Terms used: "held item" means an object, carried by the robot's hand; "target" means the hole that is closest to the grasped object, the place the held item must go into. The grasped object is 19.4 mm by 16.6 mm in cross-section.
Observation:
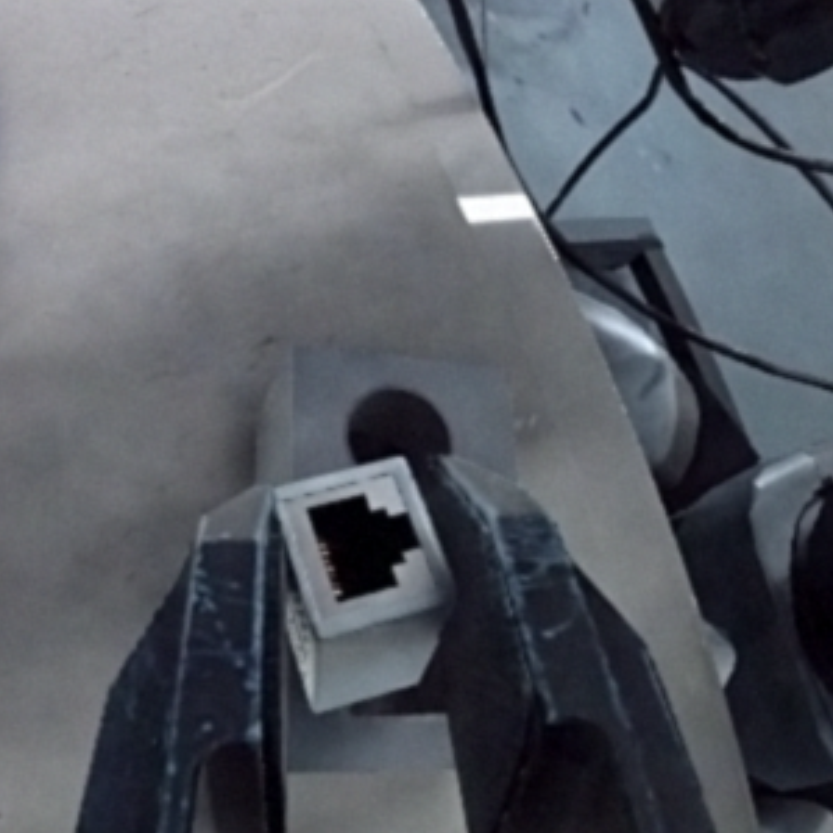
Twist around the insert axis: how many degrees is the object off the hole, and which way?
15°, counterclockwise
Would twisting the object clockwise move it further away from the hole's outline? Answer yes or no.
No
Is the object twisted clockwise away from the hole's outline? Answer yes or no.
No
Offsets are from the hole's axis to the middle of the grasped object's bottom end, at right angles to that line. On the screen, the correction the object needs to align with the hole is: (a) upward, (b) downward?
(b) downward
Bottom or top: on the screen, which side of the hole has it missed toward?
top
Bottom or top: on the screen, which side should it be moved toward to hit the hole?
bottom
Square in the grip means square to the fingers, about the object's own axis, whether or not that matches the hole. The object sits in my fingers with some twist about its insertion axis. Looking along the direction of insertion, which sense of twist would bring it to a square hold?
Clockwise
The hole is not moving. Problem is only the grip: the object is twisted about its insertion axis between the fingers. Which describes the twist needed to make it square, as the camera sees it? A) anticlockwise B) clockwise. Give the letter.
B
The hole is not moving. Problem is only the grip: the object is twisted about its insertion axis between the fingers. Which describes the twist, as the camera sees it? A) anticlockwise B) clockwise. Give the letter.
A
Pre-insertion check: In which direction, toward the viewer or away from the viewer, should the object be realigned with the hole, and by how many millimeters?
Away from the viewer, 11.0 mm
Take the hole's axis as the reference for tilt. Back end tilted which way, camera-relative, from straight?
Toward the camera.
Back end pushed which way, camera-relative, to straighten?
Away from the camera.
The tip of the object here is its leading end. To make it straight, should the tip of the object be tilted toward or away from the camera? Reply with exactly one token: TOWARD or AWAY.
TOWARD
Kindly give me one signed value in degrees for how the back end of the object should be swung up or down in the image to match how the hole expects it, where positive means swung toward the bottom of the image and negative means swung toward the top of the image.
+16°
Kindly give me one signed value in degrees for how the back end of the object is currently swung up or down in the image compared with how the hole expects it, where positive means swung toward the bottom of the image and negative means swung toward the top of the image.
-16°
